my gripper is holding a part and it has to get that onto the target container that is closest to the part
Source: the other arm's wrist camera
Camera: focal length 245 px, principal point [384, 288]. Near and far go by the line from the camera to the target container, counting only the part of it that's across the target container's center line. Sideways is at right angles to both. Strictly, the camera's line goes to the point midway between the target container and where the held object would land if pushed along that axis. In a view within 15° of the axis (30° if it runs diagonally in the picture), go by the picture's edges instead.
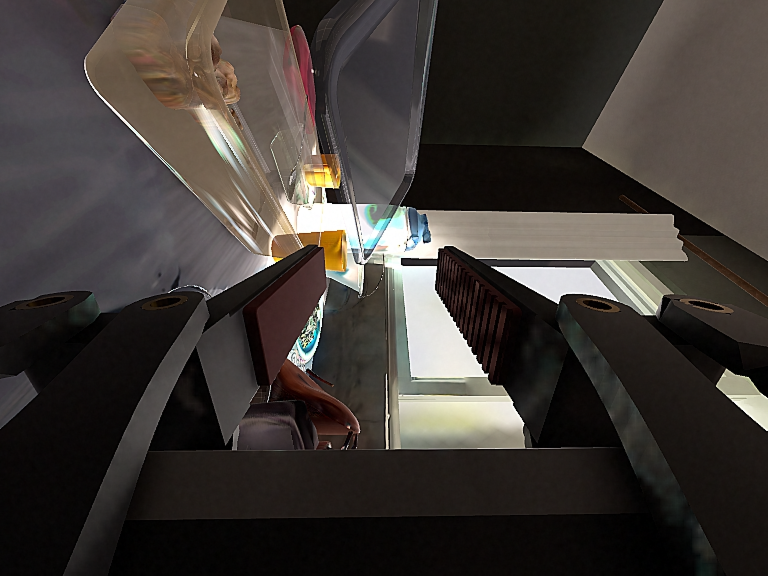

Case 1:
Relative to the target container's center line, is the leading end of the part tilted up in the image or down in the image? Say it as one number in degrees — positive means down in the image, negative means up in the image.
-16
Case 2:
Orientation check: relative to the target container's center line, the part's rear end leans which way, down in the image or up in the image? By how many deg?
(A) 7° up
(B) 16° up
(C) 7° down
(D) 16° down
D
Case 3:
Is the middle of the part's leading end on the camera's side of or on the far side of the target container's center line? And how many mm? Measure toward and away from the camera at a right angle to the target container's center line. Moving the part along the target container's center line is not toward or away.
Unclear from this view: somewhere between 22.0 mm to the camera's side and 6.0 mm to the camera's side. A closer look or another angle would help.
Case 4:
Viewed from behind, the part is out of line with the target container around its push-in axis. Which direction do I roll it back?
Clockwise
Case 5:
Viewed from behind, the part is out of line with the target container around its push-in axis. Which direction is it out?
Counterclockwise
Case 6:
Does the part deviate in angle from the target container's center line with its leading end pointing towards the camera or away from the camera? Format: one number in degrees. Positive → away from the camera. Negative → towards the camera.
21
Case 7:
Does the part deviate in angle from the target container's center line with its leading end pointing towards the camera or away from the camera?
Away
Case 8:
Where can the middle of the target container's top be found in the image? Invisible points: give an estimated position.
[297, 151]
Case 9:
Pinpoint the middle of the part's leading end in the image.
[383, 149]
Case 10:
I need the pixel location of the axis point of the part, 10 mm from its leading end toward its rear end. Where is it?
[392, 152]
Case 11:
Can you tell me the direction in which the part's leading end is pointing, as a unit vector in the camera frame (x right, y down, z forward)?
[-0.90, -0.41, 0.15]
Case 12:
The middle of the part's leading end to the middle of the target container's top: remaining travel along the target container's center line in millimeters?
94.2 mm
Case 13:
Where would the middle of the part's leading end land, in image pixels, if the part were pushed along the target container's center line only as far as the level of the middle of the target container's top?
[291, 147]
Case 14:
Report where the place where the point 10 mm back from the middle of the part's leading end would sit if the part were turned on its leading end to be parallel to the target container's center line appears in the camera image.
[393, 149]
